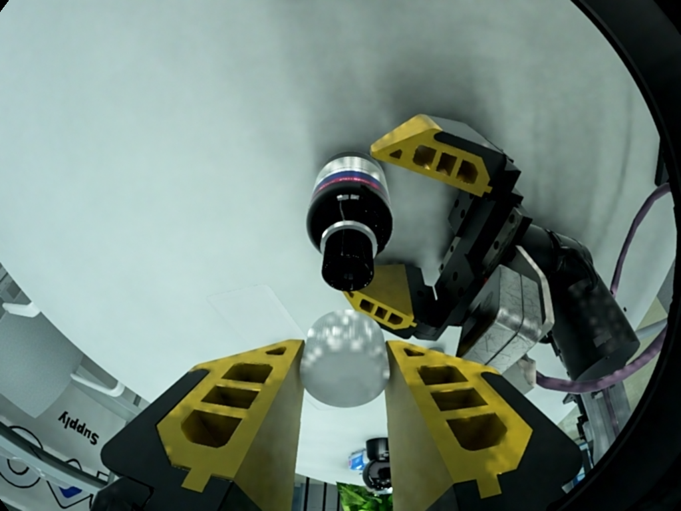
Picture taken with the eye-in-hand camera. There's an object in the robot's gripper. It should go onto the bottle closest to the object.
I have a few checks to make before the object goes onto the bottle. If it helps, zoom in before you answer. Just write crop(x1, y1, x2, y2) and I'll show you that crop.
crop(240, 170, 510, 440)
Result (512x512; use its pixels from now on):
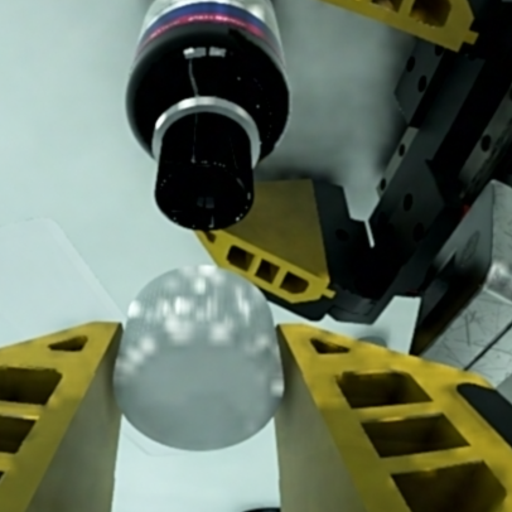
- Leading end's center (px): (200, 330)
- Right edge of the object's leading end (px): (273, 332)
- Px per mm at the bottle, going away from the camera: 3.2
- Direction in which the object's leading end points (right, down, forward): [0.04, -0.26, 0.96]
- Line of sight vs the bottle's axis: 43.1°

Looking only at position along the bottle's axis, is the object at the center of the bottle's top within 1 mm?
No
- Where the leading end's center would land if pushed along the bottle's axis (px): (205, 197)
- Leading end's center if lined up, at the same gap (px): (198, 329)
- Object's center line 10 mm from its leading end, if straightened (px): (198, 376)

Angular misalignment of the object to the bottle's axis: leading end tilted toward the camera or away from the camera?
Away

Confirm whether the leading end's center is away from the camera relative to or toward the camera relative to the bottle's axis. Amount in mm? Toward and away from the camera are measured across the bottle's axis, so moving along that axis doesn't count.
0.1 mm away

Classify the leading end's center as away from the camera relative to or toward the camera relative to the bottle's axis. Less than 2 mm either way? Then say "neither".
neither

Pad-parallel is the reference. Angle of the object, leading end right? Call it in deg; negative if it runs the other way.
+0.9
